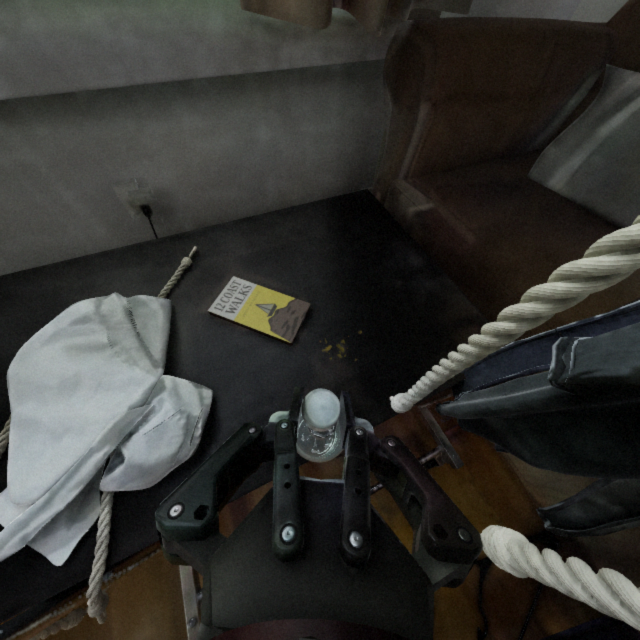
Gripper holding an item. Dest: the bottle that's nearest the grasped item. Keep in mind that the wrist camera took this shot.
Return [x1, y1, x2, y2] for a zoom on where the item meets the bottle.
[280, 380, 380, 480]
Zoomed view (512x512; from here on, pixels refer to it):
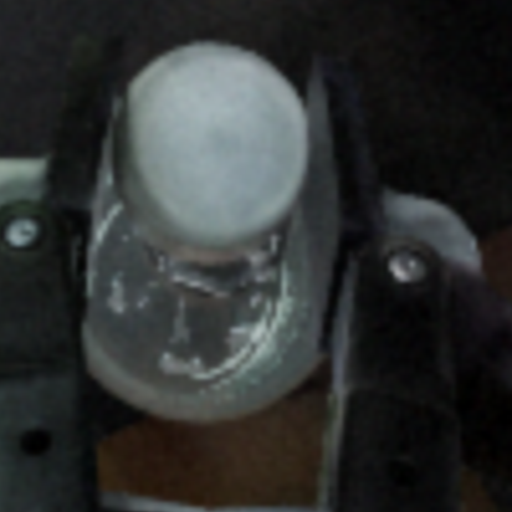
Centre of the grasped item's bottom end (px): (207, 159)
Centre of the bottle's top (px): (218, 205)
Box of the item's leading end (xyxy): [112, 64, 303, 264]
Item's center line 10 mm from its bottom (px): (211, 142)
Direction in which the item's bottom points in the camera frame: [-0.06, 0.58, 0.81]
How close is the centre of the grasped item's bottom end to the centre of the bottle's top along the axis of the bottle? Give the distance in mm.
Unclear when looking along the axis: probably 0 to 14 mm. A side view would settle it.
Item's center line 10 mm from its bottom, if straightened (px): (211, 150)
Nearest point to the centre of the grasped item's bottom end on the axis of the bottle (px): (219, 203)
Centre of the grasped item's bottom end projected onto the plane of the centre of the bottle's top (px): (206, 162)
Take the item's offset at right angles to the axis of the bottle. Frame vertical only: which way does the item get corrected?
Toward the bottom
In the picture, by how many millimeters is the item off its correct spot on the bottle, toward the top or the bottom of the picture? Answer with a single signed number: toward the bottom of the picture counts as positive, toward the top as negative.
-6 mm
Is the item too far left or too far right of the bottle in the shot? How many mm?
Left, 2 mm
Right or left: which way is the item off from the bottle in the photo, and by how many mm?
Left, 2 mm
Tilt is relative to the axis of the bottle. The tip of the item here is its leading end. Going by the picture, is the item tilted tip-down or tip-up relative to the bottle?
tip-down
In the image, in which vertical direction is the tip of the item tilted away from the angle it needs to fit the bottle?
Down
